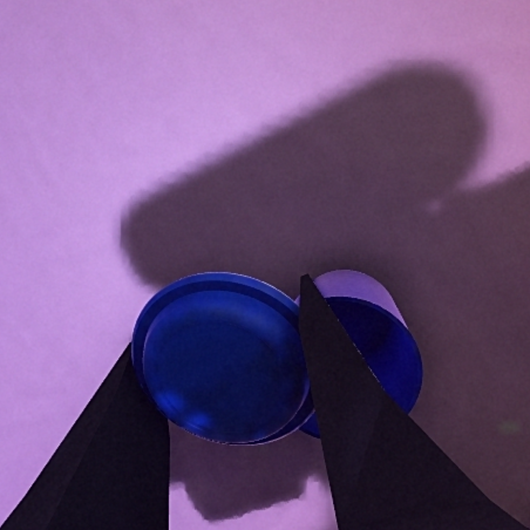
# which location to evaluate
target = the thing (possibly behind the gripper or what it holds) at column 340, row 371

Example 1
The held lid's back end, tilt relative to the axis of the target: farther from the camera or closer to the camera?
farther

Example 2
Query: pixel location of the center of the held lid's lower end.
[228, 359]

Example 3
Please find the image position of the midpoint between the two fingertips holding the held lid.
[230, 330]

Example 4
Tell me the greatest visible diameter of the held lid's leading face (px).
198 px

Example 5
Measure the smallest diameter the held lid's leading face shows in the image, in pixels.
162 px

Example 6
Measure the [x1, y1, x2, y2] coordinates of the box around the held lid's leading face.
[134, 269, 328, 438]

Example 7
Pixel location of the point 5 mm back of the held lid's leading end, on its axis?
[222, 373]

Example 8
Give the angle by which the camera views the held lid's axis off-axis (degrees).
35°

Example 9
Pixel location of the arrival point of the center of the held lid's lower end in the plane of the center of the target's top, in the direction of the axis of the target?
[233, 348]

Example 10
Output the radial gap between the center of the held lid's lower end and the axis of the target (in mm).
21.5 mm
